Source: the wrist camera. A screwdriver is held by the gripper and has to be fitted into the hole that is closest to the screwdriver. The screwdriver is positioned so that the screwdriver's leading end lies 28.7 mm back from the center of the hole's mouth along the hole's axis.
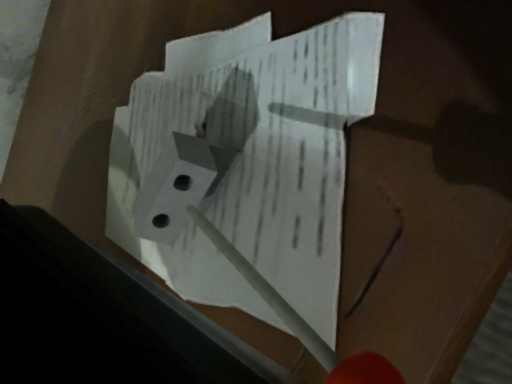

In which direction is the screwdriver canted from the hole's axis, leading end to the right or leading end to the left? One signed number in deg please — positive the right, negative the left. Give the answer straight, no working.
-16
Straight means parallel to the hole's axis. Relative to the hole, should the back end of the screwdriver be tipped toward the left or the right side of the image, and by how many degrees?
Toward the left side, 16 degrees
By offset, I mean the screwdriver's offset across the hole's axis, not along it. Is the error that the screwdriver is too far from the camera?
No
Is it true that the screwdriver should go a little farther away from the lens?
Yes
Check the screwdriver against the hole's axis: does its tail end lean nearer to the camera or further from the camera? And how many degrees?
Nearer, 7°
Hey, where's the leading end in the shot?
[187, 205]
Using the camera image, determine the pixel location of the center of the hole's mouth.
[183, 182]
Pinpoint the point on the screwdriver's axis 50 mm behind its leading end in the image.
[233, 254]
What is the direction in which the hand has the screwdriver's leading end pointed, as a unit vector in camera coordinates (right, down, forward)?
[-0.50, -0.39, 0.77]
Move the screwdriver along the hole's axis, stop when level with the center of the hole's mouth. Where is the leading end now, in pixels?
[180, 175]
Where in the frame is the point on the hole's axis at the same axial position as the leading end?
[190, 213]
